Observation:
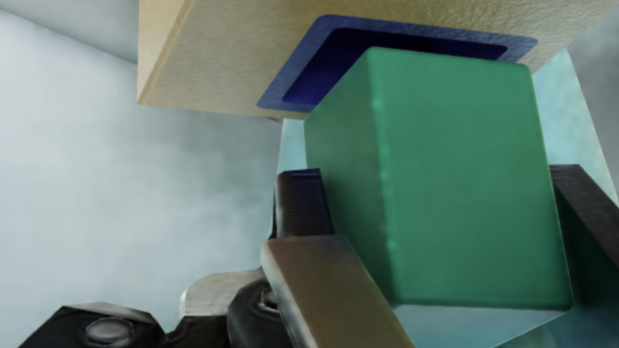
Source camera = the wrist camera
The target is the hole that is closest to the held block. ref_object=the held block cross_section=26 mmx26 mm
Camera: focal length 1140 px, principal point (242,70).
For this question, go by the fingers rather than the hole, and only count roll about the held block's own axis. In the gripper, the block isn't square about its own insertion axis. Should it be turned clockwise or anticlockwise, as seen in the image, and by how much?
anticlockwise, 18°
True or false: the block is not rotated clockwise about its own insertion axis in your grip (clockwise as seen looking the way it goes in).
False
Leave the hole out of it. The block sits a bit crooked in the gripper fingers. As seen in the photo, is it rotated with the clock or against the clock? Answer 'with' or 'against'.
with
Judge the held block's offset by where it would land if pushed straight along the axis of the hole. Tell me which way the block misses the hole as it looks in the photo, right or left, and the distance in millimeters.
Right, 3 millimeters
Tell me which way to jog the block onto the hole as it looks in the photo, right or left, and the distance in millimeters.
Left, 3 millimeters
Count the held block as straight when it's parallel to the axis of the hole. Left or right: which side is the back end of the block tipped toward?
Right
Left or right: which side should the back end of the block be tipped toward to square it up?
Left
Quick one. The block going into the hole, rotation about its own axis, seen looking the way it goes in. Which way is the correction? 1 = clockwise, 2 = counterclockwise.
2
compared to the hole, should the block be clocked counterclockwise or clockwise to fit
counterclockwise
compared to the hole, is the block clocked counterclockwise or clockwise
clockwise
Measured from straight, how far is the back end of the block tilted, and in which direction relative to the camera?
2°, toward the camera
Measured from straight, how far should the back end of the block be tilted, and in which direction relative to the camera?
2°, away from the camera
